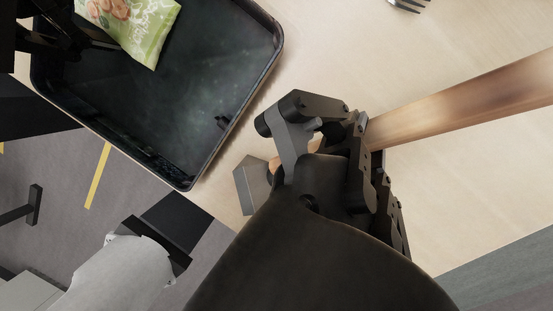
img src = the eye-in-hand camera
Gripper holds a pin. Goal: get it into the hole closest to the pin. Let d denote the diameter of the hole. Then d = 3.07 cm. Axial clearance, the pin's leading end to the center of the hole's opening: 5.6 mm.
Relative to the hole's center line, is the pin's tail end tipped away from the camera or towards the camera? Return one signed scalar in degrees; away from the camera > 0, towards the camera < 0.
-4
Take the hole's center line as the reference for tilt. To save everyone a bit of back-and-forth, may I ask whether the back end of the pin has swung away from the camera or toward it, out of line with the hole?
Toward
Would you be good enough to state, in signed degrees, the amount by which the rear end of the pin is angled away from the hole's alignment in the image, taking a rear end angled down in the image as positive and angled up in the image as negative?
+2°
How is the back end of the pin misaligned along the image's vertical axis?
Tilted down
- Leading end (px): (275, 167)
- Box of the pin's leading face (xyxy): [268, 157, 282, 176]
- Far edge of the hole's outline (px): (282, 174)
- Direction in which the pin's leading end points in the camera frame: [-0.64, 0.26, 0.72]
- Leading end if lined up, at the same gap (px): (277, 176)
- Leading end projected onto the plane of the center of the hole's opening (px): (272, 168)
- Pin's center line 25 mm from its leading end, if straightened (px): (288, 162)
